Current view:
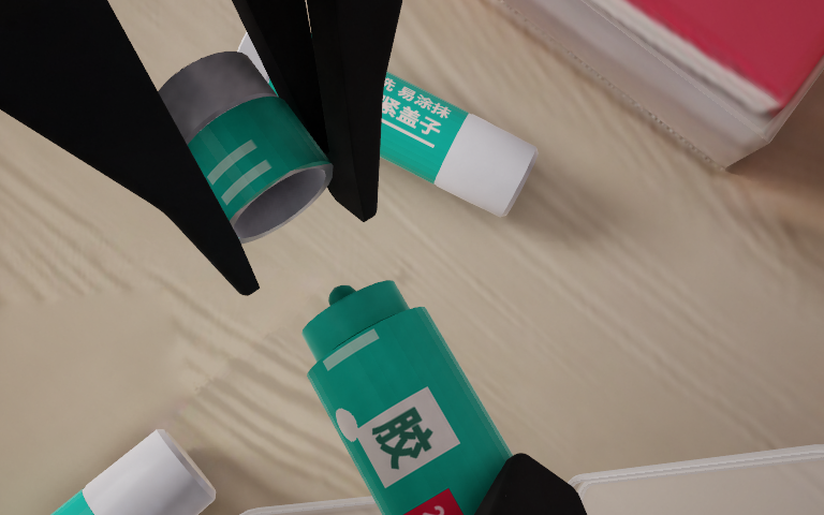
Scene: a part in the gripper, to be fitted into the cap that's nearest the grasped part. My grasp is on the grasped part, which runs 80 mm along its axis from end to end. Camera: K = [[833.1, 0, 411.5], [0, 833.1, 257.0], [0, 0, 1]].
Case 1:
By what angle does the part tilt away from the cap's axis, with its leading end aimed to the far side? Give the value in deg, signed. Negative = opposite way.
2
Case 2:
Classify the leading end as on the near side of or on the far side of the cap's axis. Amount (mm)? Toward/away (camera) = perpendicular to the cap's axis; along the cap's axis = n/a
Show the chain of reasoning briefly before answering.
Leading end at (336, 287), cap at (280, 203)
Gap along the axis ≈ 19.8 mm
Pushed straight in, it lands at (277, 205)
Its miss has a component of 0.8 px to the near side
Scale that way ≈ 1.71 px/mm
Offset = 0.8 / 1.71 = 0.5 mm
So: near side, 0.5 mm
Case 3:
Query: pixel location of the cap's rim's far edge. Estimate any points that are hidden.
(290, 217)
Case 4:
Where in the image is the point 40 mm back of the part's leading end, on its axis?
(445, 477)
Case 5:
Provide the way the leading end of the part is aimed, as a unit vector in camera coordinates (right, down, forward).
[-0.50, -0.83, 0.23]
